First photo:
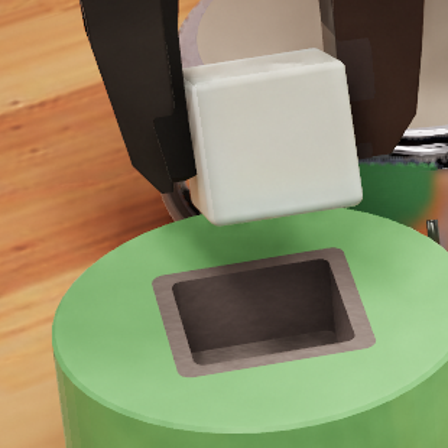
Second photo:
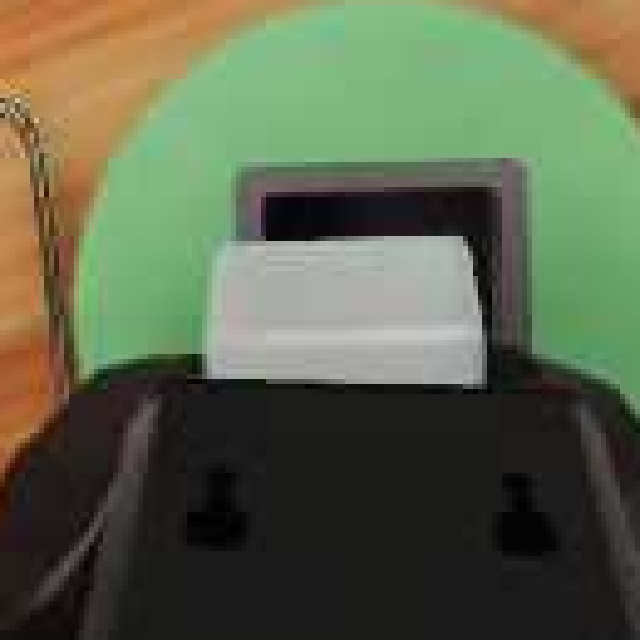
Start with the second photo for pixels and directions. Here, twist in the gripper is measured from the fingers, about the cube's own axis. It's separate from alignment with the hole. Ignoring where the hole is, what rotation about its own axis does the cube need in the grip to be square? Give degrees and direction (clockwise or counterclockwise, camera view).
4° clockwise
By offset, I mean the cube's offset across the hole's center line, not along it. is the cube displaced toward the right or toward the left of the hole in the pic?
toward the left
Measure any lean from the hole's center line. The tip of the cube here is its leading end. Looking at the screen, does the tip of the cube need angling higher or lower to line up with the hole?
Lower
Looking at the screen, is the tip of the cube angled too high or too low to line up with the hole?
Too high
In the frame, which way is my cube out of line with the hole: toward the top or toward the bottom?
bottom
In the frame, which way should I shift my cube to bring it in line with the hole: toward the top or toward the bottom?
top
